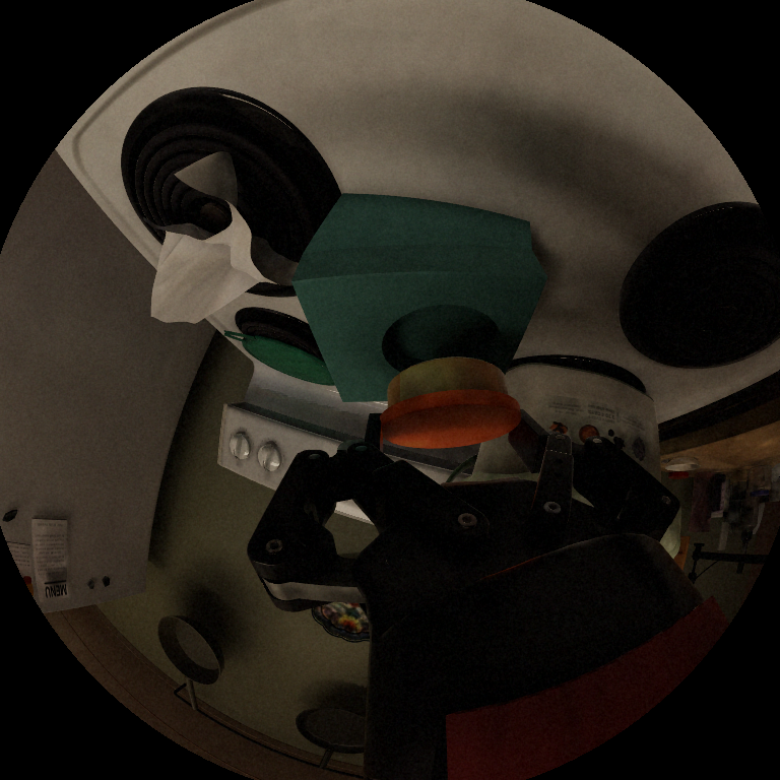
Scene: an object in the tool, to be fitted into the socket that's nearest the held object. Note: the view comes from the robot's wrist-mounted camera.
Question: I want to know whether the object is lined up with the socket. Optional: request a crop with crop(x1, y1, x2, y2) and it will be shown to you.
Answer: crop(340, 270, 570, 500)
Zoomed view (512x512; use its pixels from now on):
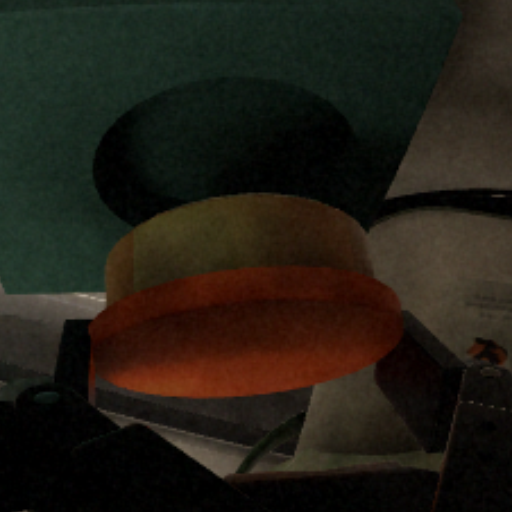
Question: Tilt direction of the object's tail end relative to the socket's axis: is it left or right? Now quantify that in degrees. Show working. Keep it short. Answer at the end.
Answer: Leading end at (237, 259)
20 mm back along its center line: (244, 331)
If it were straight, that would be at (243, 329)
The difference has a component of 0.9 px right
At about 4.03 px/mm, that's 0.9 / 4.03 = 0.2 mm
Its tail end leans asin(0.2 / 20) = 1° that way, so its leading end points left
Final answer: 1° right
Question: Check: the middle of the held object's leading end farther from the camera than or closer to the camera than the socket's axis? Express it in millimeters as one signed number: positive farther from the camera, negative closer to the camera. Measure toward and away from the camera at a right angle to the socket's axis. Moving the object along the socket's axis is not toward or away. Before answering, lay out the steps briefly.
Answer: Leading end at (237, 259), socket at (227, 174)
Gap along the axis ≈ 20.2 mm
Pushed straight in, it lands at (230, 196)
Its miss has a component of 22.0 px farther from the camera
Scale that way ≈ 2.2 px/mm
Offset = 22.0 / 2.2 = 10.0 mm
Final answer: 10.0
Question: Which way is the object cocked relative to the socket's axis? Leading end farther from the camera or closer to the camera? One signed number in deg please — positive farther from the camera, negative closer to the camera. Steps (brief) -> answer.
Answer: If it were straight, the object would be seen about 60° from end-on
It's seen about 65° from end-on
Its tail end leans 65 - 60 = 5° farther from the camera, so its leading end points closer to the camera
Final answer: -5
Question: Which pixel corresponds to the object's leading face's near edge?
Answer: (230, 191)
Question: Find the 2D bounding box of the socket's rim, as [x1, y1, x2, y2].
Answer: [93, 76, 357, 244]
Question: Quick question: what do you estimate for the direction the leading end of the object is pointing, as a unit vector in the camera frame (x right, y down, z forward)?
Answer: [-0.01, -0.90, 0.43]
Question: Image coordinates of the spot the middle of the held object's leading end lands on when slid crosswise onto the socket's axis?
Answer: (234, 239)
